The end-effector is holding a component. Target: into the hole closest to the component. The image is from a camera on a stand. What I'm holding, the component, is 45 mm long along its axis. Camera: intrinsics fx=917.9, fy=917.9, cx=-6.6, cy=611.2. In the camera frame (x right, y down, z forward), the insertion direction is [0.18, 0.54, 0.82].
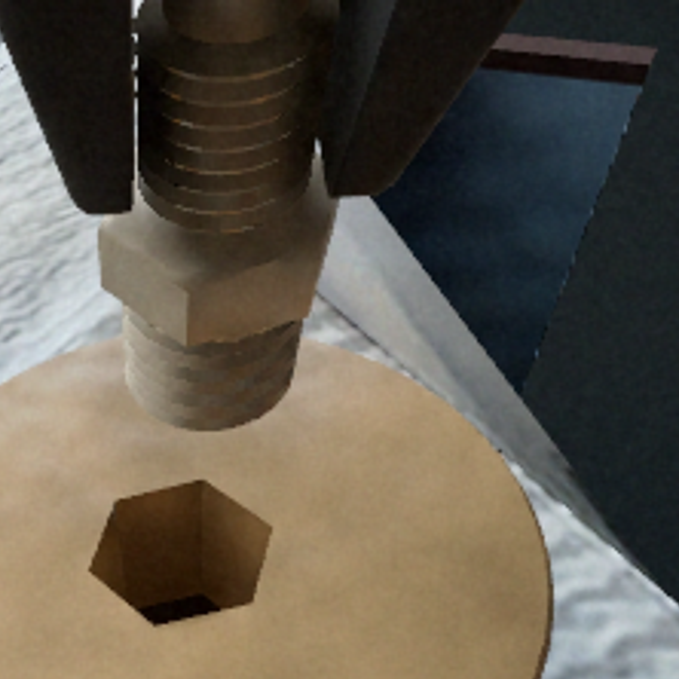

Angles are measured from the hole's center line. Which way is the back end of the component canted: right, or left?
It's canted right.
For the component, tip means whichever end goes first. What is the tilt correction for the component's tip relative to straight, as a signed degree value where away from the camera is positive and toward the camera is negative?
-6°
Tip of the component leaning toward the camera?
No
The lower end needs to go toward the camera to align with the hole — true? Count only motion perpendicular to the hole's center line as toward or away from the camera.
yes
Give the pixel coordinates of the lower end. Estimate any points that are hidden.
(207, 370)
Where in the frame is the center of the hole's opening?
(180, 549)
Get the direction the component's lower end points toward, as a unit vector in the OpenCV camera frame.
[0.15, 0.45, 0.88]
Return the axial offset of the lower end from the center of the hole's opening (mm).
16.9 mm
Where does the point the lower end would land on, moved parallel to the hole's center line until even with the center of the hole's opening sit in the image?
(205, 503)
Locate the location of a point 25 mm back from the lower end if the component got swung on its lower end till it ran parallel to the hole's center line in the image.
(212, 50)
